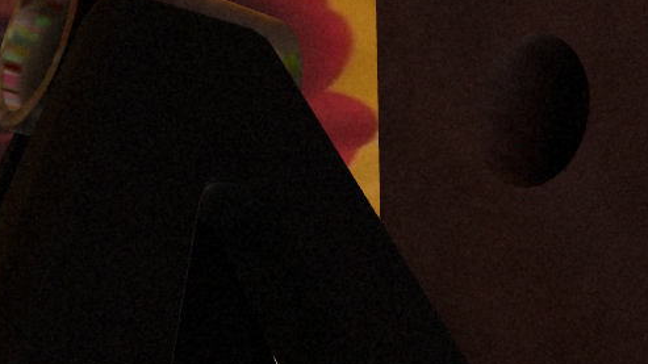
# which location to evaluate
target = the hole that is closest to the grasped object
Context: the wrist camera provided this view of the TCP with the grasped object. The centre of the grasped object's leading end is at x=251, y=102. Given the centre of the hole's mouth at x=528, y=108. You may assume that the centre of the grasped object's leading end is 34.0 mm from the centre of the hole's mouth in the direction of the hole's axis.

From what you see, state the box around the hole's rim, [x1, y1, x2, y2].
[475, 33, 589, 187]
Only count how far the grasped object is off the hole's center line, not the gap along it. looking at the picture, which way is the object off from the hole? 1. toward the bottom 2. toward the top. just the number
1
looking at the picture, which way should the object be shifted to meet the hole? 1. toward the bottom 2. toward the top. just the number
2
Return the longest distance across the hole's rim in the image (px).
156 px
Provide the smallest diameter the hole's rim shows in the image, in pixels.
112 px
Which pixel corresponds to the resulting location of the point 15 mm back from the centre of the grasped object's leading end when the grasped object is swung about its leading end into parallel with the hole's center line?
x=90, y=63
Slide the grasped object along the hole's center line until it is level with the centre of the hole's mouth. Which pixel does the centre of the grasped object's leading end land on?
x=538, y=172
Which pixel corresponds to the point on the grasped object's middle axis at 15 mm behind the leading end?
x=93, y=52
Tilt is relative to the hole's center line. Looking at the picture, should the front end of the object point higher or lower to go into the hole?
higher
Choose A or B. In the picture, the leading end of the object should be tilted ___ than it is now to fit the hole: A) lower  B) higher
B
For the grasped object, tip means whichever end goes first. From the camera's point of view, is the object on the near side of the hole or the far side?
The near side.
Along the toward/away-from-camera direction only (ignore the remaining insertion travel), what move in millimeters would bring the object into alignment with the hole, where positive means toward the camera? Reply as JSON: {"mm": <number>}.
{"mm": -3.2}
